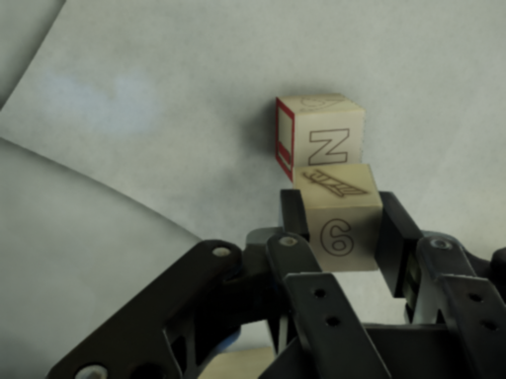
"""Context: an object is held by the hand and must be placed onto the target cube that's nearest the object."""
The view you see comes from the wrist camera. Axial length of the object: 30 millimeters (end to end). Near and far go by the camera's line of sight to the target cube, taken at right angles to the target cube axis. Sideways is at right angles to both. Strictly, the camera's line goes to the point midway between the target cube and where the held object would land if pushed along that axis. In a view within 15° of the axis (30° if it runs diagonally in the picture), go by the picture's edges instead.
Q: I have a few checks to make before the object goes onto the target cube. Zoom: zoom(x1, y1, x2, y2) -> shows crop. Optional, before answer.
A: zoom(160, 50, 420, 310)
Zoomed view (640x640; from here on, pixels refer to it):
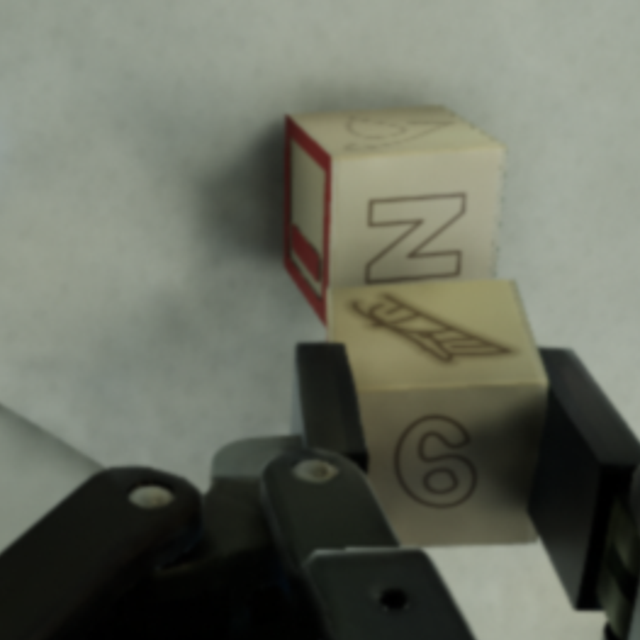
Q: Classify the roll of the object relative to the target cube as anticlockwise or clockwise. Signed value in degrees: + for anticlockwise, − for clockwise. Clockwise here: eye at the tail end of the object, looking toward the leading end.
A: +5
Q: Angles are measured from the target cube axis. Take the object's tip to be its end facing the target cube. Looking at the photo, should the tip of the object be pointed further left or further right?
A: It should be pointed further left.
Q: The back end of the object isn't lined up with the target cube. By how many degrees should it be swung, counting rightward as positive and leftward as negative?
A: +15°
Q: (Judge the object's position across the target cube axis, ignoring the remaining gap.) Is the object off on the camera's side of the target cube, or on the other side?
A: the other side
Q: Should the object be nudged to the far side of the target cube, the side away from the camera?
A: No
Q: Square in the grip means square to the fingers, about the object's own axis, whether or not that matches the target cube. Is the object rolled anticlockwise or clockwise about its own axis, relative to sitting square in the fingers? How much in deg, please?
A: anticlockwise, 7°
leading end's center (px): [418, 359]
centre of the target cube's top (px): [415, 238]
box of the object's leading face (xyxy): [325, 276, 513, 435]
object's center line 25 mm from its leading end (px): [433, 452]
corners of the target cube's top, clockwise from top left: [331, 156], [509, 144], [491, 313], [325, 329]
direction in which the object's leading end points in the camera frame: [0.05, -0.53, 0.85]
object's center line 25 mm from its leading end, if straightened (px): [478, 434]
